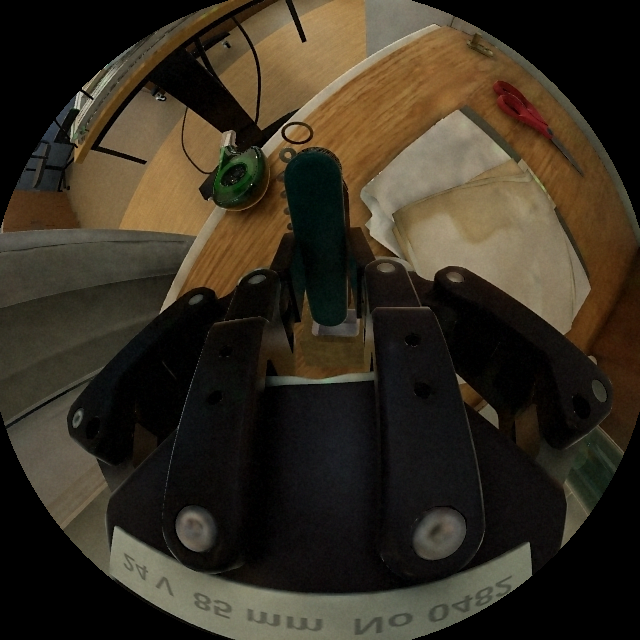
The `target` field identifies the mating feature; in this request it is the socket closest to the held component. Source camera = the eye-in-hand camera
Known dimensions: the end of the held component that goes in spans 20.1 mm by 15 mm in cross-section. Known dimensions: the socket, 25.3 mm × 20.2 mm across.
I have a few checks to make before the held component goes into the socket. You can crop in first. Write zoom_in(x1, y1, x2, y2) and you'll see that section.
zoom_in(250, 200, 420, 370)
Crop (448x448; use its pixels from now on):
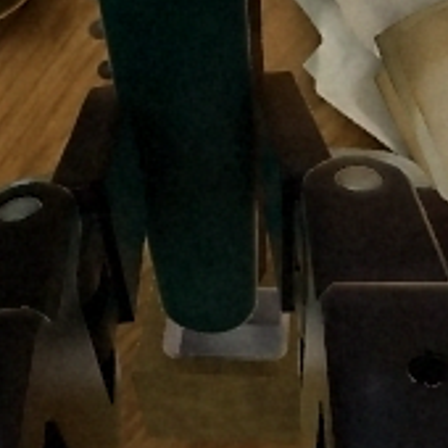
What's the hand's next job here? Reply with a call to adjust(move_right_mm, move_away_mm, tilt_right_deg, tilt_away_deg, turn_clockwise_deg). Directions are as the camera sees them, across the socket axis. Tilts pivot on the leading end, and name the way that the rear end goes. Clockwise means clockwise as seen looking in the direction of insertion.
adjust(3.0, 0.4, 1, 4, 2)
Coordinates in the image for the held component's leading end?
(213, 311)
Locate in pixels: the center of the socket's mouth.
(227, 321)
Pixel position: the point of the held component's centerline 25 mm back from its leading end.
(202, 228)
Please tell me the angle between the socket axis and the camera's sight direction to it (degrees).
43
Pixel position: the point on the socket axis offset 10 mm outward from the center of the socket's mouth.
(224, 289)
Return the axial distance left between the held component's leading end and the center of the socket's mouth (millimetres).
4
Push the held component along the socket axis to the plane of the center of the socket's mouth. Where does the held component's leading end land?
(214, 324)
